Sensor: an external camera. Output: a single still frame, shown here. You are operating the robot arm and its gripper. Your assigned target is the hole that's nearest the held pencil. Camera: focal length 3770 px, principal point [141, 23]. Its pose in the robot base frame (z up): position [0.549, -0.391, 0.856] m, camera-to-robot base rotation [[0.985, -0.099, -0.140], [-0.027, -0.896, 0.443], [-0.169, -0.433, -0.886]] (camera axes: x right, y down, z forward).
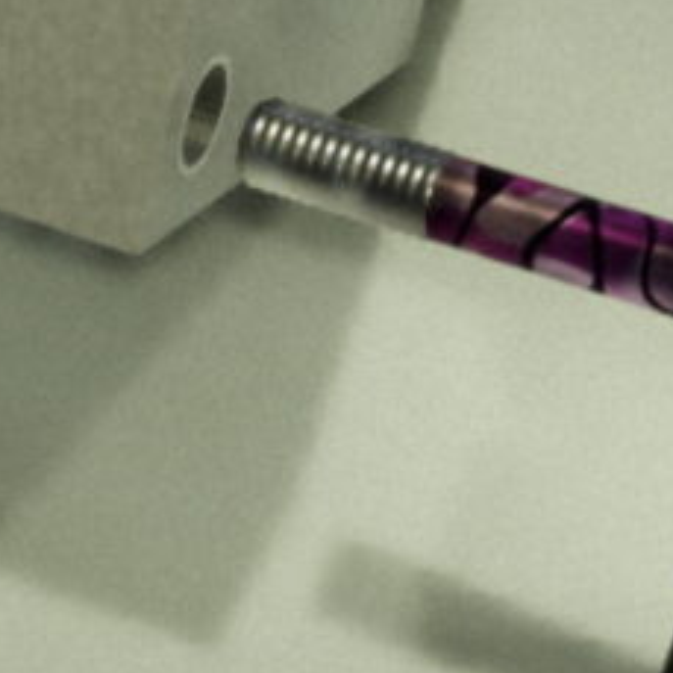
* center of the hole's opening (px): [204, 115]
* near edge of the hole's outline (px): [189, 110]
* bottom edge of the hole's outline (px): [188, 166]
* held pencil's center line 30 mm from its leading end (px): [563, 236]
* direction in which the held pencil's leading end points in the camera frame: [-0.88, -0.27, 0.39]
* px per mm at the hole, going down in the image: 10.9
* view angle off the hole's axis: 73 deg
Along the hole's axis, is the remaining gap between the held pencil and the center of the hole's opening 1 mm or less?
no
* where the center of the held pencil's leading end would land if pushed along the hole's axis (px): [186, 117]
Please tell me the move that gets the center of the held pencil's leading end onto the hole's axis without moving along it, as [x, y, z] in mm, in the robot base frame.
[1.0, 2.2, -4.5]
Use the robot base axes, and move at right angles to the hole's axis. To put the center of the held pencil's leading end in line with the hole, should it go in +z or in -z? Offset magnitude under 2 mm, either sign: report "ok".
-z
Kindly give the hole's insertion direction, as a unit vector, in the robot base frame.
[-0.91, 0.42, 0.00]
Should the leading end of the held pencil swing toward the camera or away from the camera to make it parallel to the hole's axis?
toward
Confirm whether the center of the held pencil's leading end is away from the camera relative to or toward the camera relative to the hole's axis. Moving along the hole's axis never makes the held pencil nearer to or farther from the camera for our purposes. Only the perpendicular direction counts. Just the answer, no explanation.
toward
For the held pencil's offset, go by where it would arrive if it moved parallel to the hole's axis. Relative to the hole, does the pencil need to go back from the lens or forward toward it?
Back from the lens, 5.0 mm.
